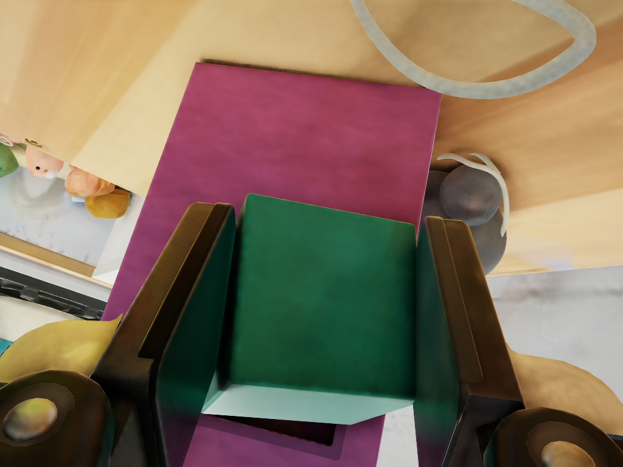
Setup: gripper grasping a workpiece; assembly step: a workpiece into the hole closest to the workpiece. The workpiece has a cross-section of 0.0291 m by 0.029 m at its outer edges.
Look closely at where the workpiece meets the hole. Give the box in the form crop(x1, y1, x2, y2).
crop(150, 137, 480, 467)
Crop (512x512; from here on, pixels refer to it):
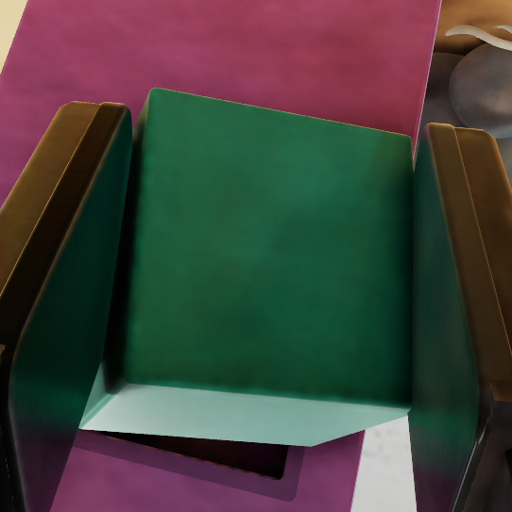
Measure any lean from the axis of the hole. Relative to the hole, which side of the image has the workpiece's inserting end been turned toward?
Left
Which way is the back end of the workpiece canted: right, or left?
It's canted right.
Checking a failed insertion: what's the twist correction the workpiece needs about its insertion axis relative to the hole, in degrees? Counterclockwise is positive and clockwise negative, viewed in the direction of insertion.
-11°
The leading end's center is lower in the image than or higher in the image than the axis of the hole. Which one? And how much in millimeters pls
1 mm higher
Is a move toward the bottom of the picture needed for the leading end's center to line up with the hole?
yes
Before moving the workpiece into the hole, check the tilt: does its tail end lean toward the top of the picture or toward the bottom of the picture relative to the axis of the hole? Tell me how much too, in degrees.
4° up
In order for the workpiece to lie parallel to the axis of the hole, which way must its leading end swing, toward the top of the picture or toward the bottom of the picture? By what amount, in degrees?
4° up
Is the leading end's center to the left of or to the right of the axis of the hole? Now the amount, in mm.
3 mm right
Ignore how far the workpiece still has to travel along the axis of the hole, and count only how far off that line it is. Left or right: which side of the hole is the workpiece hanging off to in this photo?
right
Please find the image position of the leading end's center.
[205, 317]
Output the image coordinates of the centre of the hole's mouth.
[196, 336]
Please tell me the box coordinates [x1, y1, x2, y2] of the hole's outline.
[59, 211, 328, 481]
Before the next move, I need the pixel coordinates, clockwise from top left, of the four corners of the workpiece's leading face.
[102, 193], [312, 225], [313, 447], [74, 429]
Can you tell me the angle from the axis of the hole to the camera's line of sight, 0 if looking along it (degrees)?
14
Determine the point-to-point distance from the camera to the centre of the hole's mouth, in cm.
11.7 cm
